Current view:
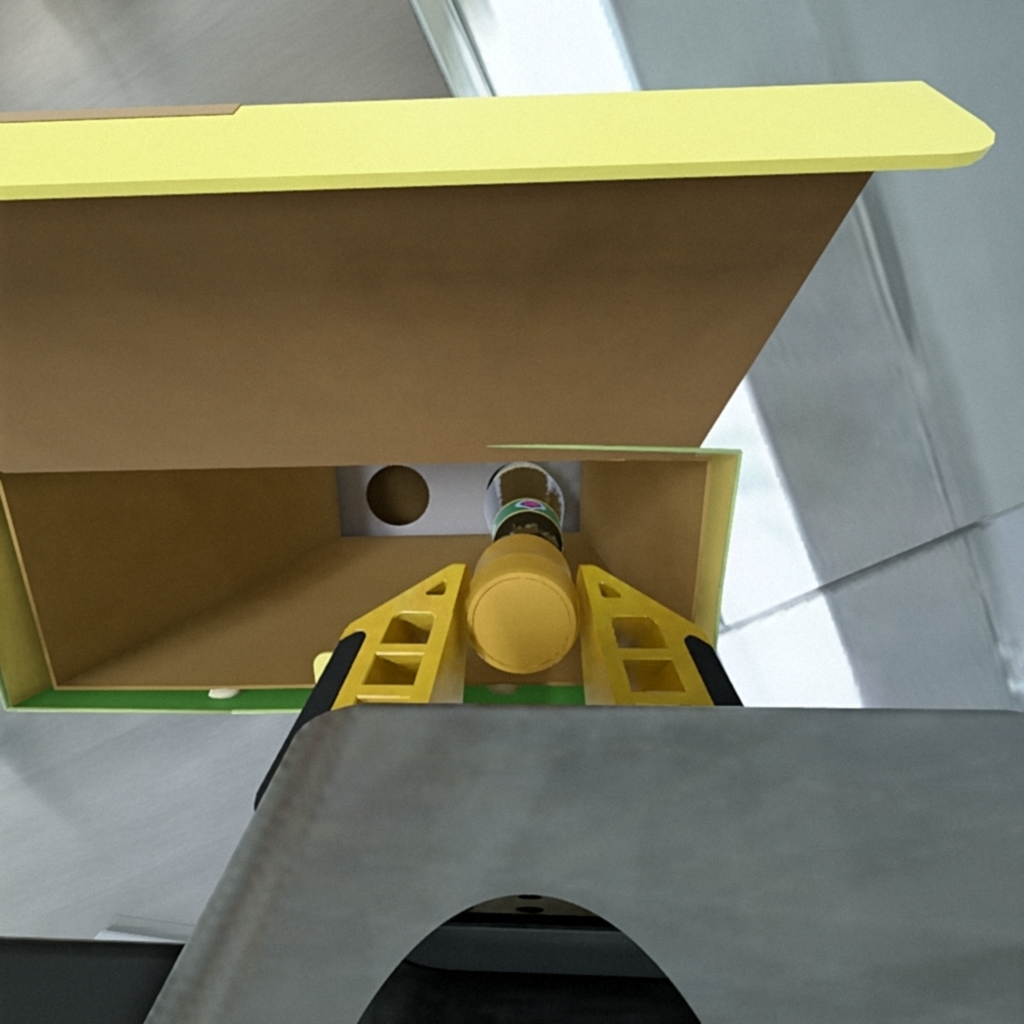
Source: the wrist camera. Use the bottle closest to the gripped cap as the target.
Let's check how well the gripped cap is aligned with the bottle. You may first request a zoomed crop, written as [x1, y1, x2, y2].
[440, 480, 620, 660]
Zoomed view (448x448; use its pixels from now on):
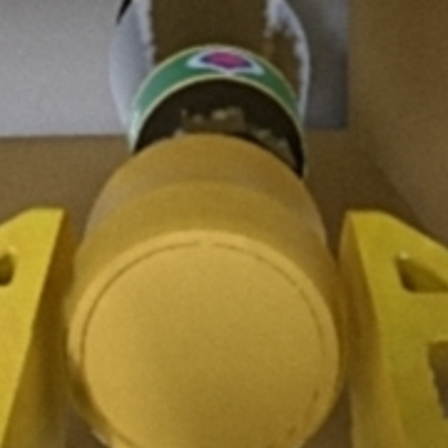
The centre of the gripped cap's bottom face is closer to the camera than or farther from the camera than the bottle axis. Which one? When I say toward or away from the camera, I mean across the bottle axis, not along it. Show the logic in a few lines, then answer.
Leading end at (204, 247), bottle at (223, 210)
Gap along the axis ≈ 25.0 mm
Pushed straight on, it lands at (203, 196)
Its miss has a component of 15.2 px closer to the camera
Scale that way ≈ 5.73 px/mm
Offset = 15.2 / 5.73 = 2.7 mm
=> closer
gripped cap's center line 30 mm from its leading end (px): (202, 343)
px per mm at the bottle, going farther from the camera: 5.7
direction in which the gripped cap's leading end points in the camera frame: [0.03, -0.19, 0.98]
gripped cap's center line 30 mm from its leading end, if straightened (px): (208, 339)
